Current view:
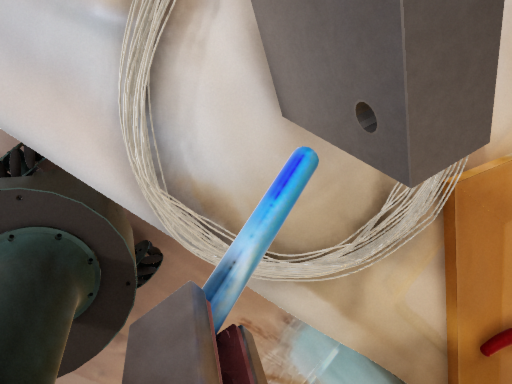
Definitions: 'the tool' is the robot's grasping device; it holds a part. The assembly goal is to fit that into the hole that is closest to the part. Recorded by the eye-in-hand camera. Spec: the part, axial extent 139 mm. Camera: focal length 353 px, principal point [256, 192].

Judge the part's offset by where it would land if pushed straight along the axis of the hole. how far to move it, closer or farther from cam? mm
farther, 2.5 mm
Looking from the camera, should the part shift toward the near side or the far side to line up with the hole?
Far side
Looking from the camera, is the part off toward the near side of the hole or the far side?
Near side
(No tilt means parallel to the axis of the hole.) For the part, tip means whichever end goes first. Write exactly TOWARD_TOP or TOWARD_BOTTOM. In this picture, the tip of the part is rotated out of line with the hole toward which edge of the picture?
TOWARD_TOP
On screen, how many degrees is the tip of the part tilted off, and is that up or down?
23°, up
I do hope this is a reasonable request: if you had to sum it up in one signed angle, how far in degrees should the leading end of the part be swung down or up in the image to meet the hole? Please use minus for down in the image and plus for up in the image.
-23°
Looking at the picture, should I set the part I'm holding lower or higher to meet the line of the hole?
higher
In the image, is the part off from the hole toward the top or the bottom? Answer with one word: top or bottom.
bottom
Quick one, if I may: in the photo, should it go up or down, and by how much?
Up, 1.8 mm
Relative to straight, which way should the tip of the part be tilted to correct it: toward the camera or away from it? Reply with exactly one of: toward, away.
toward
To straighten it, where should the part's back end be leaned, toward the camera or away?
It should be leaned away from the camera.
